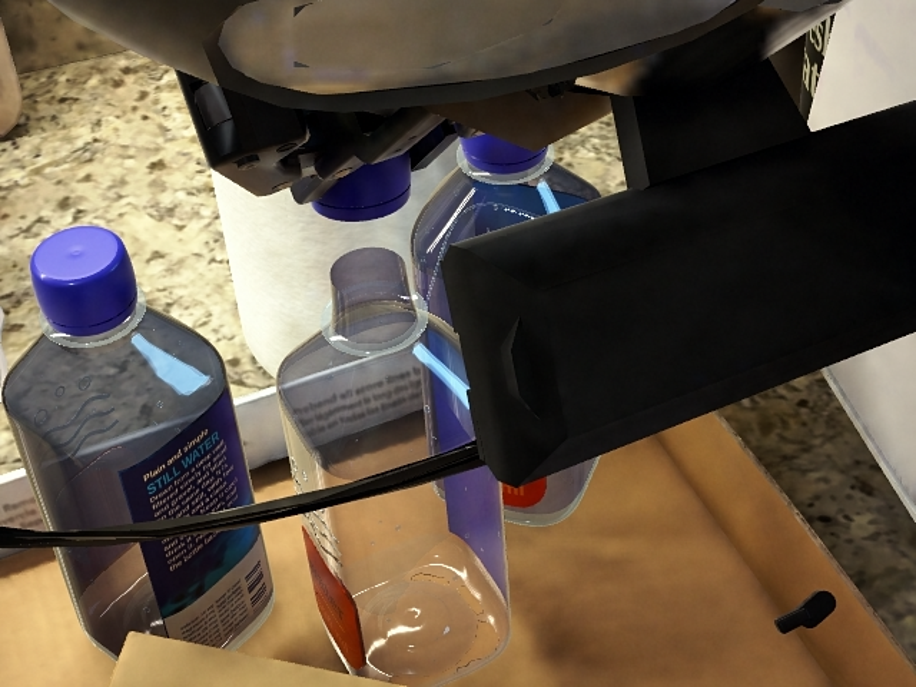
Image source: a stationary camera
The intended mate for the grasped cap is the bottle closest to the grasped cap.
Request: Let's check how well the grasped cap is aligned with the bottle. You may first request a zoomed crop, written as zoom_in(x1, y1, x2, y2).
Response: zoom_in(240, 110, 460, 330)
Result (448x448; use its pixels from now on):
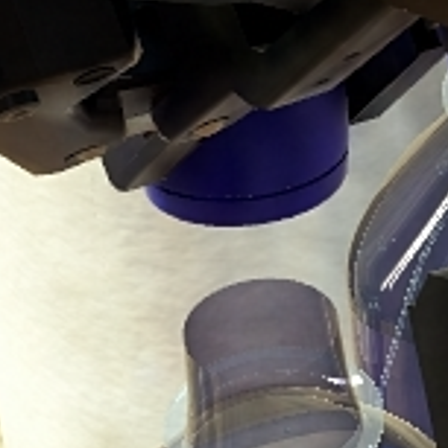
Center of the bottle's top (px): [261, 327]
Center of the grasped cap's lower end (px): [246, 181]
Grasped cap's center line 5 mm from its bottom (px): [242, 149]
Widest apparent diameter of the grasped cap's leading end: 205 px
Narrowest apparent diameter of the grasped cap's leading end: 92 px
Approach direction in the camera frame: [0.06, 0.73, 0.68]
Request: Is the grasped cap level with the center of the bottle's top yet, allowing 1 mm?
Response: No
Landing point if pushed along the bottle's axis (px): [263, 312]
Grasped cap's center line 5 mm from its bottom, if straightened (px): [242, 153]
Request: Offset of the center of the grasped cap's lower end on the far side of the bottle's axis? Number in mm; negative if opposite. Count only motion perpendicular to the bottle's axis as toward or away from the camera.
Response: 3.2
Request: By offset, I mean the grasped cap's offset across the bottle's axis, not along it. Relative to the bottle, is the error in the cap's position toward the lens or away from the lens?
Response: Away from the lens
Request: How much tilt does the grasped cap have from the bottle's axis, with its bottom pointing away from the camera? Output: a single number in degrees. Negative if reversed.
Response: -11.0
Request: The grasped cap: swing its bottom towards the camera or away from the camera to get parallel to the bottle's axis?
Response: Away
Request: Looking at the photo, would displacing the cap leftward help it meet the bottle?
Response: Yes
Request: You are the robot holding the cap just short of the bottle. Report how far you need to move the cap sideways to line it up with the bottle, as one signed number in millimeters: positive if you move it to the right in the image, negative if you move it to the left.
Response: -0.7 mm
